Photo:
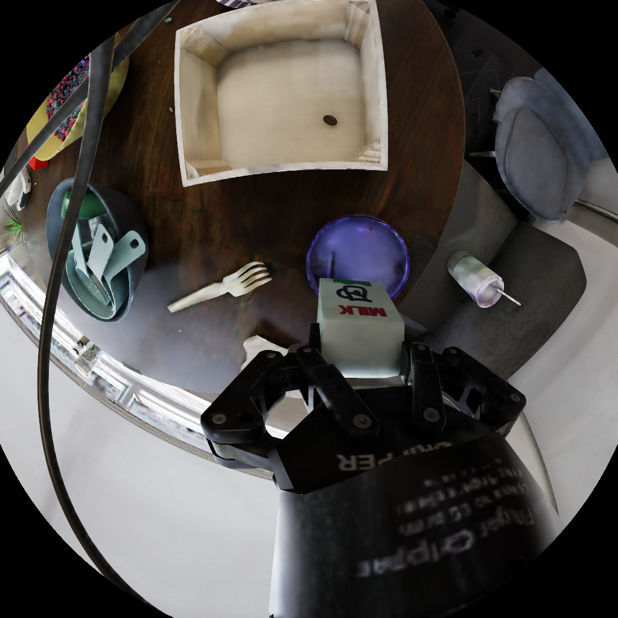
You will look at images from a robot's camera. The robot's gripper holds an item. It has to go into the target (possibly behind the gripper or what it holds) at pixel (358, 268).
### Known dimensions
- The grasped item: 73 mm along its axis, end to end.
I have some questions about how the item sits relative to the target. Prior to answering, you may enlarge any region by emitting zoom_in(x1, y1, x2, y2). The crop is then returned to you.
zoom_in(200, 130, 490, 420)
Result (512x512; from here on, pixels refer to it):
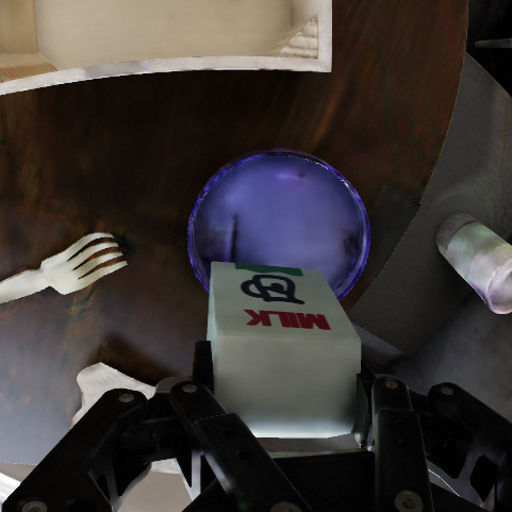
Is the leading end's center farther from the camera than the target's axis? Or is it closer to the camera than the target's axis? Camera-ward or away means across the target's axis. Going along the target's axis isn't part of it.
Farther
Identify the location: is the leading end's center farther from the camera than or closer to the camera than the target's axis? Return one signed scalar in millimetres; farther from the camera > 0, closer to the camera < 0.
20.5
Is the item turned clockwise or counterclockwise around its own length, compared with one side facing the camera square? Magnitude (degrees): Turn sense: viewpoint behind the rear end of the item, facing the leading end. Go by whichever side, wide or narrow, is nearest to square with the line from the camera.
19° clockwise
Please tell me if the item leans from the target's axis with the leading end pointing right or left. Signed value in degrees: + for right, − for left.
-4
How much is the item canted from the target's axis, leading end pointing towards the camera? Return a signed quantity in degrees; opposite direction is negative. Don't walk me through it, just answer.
-1
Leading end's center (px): [261, 312]
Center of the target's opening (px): [280, 245]
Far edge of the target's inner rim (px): [291, 319]
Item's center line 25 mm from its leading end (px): [267, 343]
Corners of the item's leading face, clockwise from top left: [211, 260], [323, 269], [302, 356], [203, 350]
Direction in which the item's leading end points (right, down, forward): [0.03, -0.54, 0.84]
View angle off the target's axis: 25°
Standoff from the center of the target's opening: 26.0 mm
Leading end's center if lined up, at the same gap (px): [286, 269]
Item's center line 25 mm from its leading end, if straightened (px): [264, 344]
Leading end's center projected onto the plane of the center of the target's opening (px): [258, 284]
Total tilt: 4°
